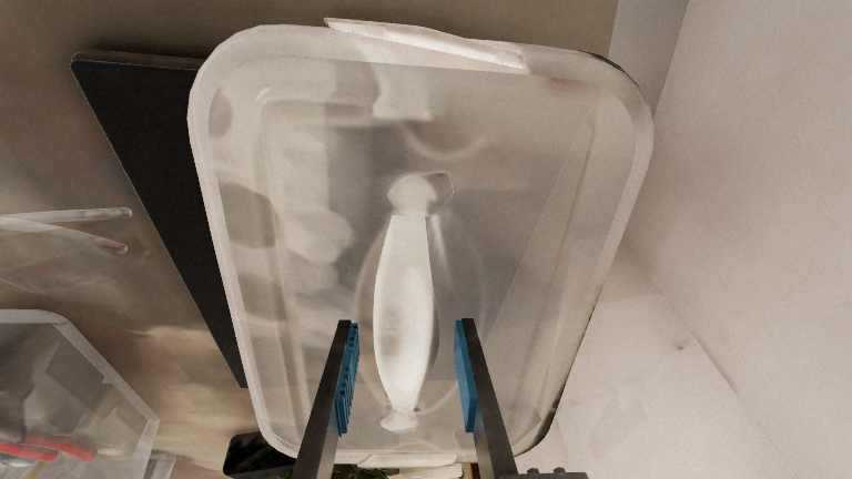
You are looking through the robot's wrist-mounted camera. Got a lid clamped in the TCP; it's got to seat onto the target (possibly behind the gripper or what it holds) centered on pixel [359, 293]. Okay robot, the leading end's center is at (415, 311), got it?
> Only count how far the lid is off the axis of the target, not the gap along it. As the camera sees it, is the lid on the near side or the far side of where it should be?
the near side

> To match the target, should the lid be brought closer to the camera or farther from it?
Farther

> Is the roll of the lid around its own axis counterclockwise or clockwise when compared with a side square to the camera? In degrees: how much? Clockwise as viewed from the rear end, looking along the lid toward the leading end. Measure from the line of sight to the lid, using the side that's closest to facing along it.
clockwise, 4°

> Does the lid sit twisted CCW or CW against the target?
It sits twisted 2° CCW.

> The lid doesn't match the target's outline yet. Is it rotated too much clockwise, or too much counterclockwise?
It's rotated too much counterclockwise.

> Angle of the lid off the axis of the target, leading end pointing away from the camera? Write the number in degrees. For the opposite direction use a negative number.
15

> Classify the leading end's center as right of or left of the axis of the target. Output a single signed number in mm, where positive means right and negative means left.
32.8

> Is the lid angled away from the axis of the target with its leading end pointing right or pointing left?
right

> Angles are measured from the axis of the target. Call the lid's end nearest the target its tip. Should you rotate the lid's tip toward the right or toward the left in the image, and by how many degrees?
Toward the left, 4°
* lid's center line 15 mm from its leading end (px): (416, 331)
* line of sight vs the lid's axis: 40°
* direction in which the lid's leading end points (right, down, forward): [-0.04, -0.48, 0.88]
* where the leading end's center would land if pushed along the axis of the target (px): (410, 259)
